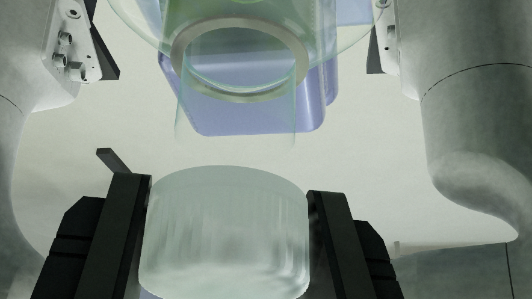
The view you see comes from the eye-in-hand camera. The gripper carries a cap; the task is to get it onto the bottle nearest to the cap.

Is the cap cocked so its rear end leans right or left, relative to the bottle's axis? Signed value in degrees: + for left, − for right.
-0.4

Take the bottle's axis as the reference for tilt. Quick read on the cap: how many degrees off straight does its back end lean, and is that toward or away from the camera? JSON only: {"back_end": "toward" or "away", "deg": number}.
{"back_end": "toward", "deg": 3.9}

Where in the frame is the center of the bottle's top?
[239, 65]

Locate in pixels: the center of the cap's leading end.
[228, 203]

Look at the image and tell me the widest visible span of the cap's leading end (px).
160 px

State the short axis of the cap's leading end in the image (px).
69 px

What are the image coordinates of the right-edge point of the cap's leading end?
[306, 208]

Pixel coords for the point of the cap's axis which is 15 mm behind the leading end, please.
[224, 275]

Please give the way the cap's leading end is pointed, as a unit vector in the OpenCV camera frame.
[0.02, -0.87, 0.49]

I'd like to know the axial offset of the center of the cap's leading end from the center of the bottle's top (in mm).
34 mm

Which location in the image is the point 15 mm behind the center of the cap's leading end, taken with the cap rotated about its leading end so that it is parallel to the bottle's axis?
[223, 277]

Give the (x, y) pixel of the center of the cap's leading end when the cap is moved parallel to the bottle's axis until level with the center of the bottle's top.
[238, 65]
